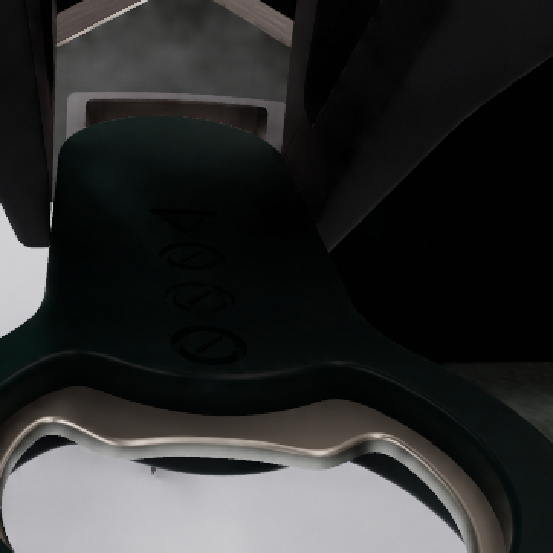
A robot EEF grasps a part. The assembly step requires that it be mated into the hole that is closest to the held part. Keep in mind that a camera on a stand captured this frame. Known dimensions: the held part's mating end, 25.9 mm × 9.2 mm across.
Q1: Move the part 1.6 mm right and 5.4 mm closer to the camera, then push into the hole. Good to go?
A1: No. That move goes the wrong way. Tilt the part's rear end 2 deg left and 2 deg closer to the camera, pivoting on its leading end. Move the part 1.6 mm right and 5.4 mm farther from the camera. Then push it straight in.
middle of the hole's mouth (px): [174, 131]
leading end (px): [163, 146]
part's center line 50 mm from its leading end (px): [192, 346]
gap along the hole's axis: 23.6 mm
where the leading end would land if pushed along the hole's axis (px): [161, 97]
